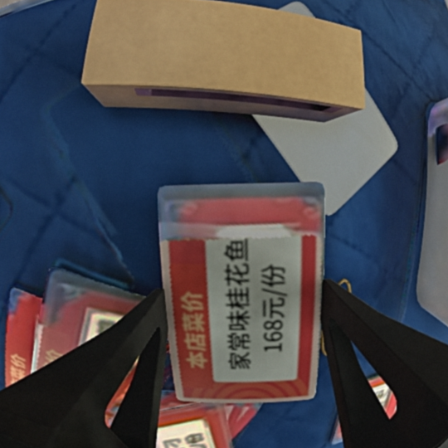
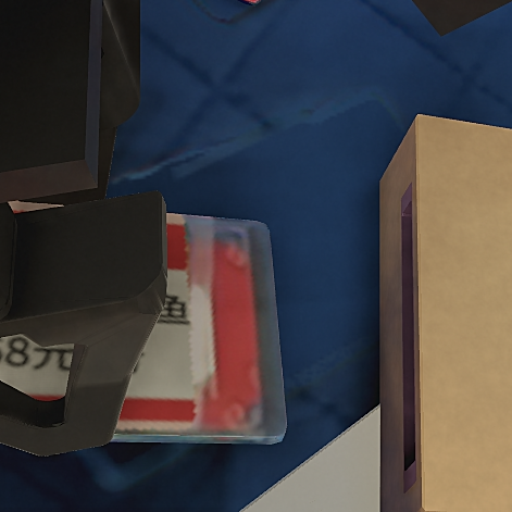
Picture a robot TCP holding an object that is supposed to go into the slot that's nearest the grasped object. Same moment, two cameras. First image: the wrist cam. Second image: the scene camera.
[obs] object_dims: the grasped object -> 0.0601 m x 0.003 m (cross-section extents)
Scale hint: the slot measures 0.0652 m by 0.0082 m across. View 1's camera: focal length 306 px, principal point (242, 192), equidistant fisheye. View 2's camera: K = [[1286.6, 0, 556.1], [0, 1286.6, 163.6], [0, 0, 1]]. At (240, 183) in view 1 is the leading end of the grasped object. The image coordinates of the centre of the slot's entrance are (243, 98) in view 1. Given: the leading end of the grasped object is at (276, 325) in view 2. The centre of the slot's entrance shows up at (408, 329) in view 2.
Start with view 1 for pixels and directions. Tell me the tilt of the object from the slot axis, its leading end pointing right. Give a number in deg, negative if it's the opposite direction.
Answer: -4
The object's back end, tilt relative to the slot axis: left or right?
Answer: Right
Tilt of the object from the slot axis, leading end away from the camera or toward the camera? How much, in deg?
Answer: Away, 1°
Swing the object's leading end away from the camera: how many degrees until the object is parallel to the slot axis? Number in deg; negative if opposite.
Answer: -1
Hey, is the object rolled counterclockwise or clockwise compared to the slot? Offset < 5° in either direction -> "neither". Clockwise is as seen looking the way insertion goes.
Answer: Counterclockwise
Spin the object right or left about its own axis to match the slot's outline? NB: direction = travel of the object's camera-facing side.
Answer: Right
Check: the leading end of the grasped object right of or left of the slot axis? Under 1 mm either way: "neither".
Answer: neither
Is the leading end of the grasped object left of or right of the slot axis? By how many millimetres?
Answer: Right, 0.2 mm
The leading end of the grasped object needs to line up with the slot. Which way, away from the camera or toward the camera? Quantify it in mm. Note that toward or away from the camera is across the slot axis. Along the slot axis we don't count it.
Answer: Toward, 3.2 mm
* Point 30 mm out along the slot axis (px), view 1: (239, 183)
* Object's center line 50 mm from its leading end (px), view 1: (243, 315)
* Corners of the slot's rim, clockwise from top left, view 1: (148, 89), (331, 106), (321, 111), (150, 95)
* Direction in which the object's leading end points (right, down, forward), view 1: [-0.02, -1.00, -0.03]
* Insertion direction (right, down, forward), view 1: [0.04, -1.00, -0.04]
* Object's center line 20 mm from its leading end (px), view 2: (185, 321)
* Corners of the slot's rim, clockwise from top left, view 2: (411, 198), (415, 460), (404, 472), (401, 214)
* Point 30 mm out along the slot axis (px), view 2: (279, 316)
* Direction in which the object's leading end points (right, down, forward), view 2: [0.91, 0.11, 0.41]
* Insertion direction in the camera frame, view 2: [0.92, 0.14, 0.36]
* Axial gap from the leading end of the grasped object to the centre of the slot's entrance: 29.8 mm
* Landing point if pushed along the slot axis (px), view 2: (404, 338)
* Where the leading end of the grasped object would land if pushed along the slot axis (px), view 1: (243, 101)
